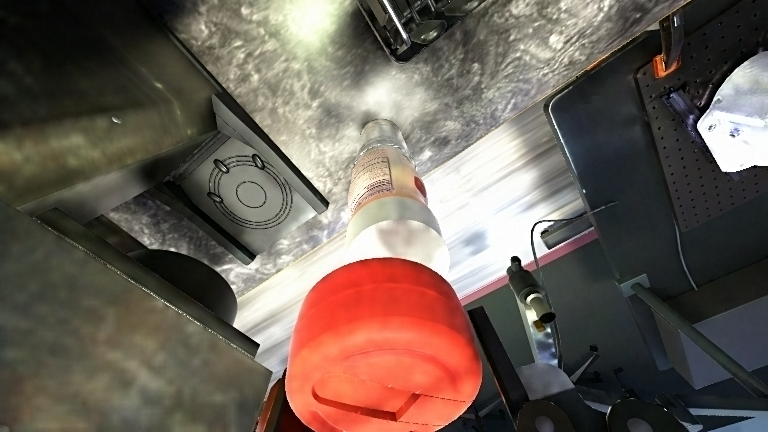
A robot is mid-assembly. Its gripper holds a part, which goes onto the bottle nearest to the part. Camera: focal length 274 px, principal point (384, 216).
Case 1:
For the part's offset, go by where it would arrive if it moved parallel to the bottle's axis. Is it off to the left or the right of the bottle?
left
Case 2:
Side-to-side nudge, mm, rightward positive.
10.8 mm
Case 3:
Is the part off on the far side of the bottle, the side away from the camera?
No
